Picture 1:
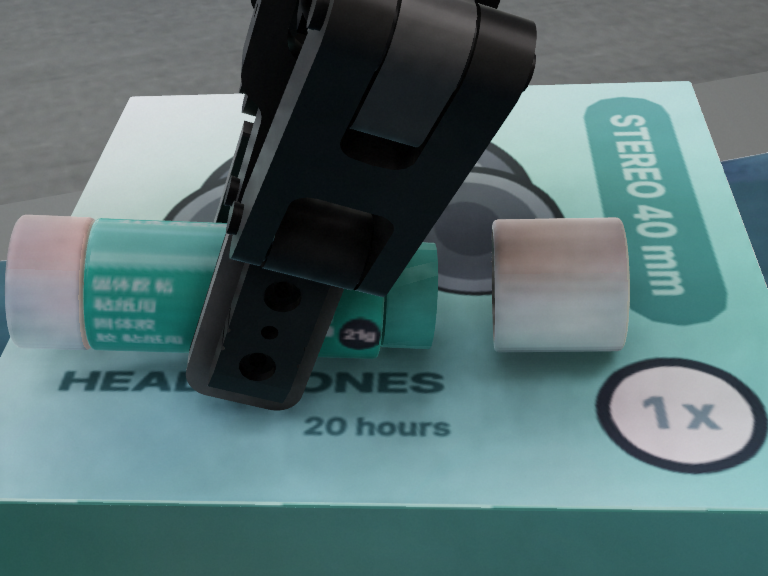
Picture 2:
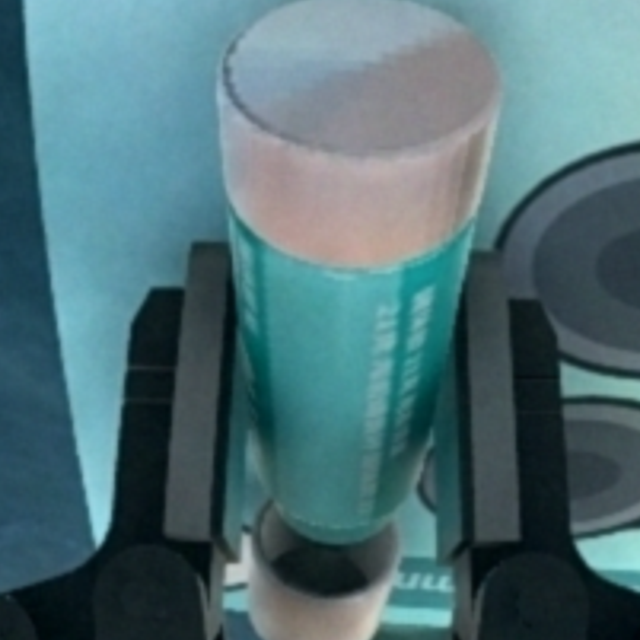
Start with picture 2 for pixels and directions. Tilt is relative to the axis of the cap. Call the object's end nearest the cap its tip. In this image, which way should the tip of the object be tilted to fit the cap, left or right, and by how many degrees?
Left, 3.9 degrees
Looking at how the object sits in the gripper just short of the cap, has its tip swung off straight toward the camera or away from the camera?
Its tip has swung 7.6° away from the camera.
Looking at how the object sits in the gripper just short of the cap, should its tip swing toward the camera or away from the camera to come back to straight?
Its tip should swing 7.6° toward the camera.
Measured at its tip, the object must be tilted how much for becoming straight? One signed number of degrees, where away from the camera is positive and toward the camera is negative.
-7.6°
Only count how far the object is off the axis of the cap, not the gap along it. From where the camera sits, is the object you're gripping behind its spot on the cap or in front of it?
Behind
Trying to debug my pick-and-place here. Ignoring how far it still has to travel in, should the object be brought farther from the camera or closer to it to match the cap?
Closer
